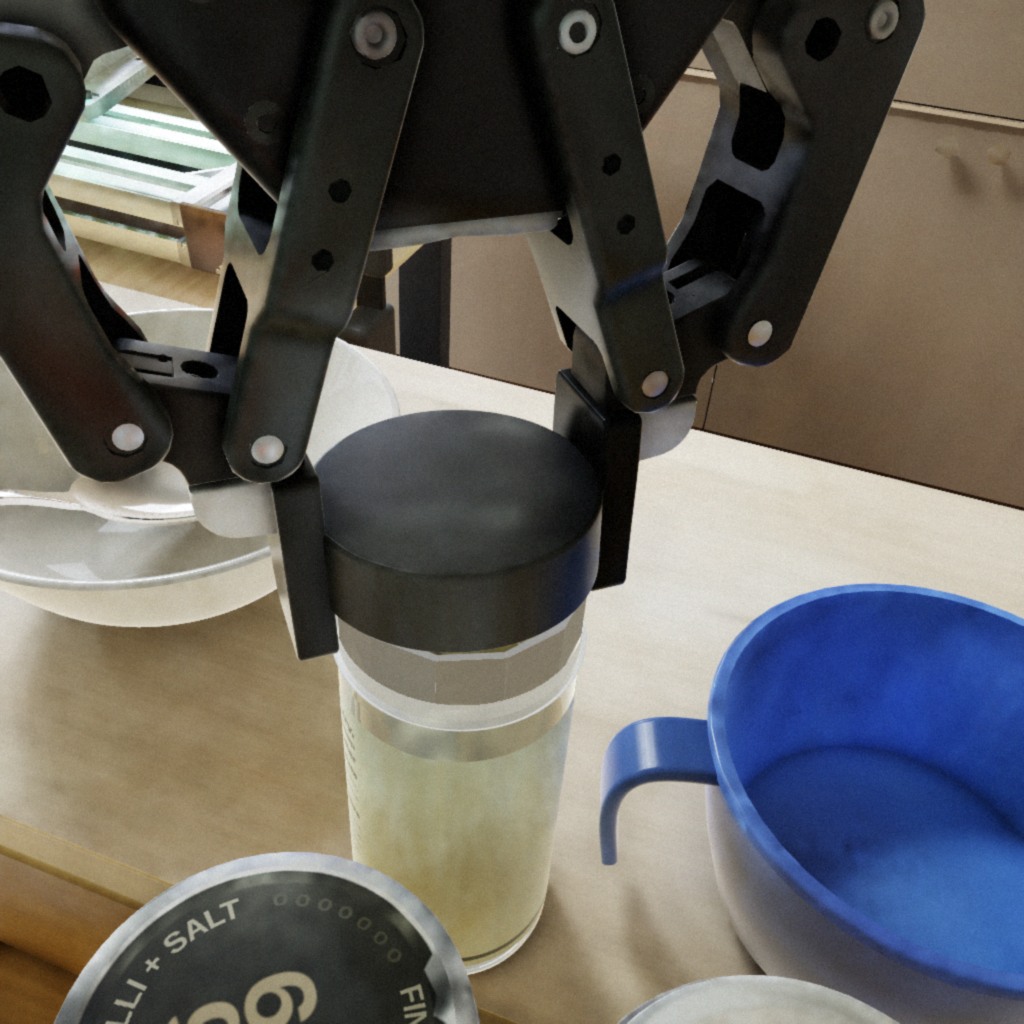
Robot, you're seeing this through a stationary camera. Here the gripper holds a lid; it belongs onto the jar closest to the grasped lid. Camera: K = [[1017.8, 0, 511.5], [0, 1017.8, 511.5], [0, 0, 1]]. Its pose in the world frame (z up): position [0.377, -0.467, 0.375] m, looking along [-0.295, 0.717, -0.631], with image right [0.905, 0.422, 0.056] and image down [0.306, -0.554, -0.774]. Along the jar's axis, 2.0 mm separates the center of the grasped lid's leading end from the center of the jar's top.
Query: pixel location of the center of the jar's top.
(461, 568)

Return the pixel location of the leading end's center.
(455, 554)

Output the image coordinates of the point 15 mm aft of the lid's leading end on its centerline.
(454, 484)

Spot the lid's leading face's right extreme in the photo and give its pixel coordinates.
(599, 553)

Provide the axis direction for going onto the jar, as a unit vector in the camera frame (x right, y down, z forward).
[-0.06, 0.77, 0.63]

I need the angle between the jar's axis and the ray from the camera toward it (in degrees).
48 degrees

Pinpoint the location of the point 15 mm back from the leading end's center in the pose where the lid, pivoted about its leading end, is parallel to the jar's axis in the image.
(457, 487)

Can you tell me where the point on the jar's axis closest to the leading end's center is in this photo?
(461, 559)

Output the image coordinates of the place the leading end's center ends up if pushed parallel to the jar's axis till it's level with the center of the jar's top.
(455, 562)

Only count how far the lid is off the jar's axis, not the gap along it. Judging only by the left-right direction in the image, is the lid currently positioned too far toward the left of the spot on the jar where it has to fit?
Yes

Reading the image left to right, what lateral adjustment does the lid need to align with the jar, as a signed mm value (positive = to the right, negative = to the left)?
+1.2 mm

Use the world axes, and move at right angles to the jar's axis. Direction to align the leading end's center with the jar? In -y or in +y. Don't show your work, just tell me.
-y

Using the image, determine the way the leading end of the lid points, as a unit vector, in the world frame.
[0.06, -0.04, -1.00]

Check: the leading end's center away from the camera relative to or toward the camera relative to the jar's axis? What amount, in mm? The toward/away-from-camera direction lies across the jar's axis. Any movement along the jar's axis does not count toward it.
Away, 1.5 mm

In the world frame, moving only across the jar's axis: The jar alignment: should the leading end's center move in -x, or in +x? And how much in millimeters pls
+x, 1.7 mm

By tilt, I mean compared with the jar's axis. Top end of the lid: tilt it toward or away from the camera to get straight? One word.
toward

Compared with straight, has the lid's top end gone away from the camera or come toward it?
Away

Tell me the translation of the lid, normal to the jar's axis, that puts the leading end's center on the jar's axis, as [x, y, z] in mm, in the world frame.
[1.7, -0.8, 0.0]

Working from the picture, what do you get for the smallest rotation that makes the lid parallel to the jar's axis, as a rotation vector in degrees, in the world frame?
[3, 4, 0]
